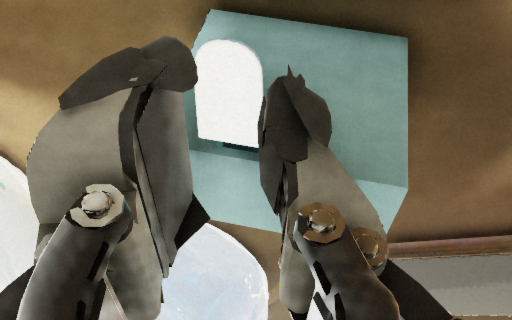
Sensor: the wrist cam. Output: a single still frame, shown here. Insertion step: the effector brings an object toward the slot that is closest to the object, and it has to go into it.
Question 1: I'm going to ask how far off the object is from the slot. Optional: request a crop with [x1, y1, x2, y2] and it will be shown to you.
[110, 0, 340, 230]
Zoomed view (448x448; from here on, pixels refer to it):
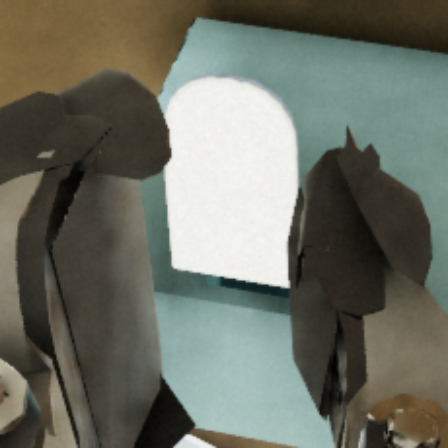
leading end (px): (234, 275)
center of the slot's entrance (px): (288, 279)
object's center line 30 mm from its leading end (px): (230, 121)
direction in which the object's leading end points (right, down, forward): [-0.03, 0.64, 0.77]
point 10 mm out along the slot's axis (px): (290, 235)
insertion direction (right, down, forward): [-0.03, 0.63, 0.78]
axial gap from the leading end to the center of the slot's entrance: 2 mm
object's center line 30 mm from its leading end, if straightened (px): (231, 123)
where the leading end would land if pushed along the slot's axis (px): (234, 282)

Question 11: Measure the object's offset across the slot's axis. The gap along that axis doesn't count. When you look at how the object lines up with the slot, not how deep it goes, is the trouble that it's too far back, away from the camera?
No

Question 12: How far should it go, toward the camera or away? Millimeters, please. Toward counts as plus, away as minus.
-1 mm

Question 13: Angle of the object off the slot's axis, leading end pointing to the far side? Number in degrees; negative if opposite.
-1

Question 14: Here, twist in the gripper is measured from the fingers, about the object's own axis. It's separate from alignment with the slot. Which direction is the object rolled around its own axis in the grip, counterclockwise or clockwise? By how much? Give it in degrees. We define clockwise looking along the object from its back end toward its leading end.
clockwise, 13°
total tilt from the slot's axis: 1°
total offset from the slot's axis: 9 mm
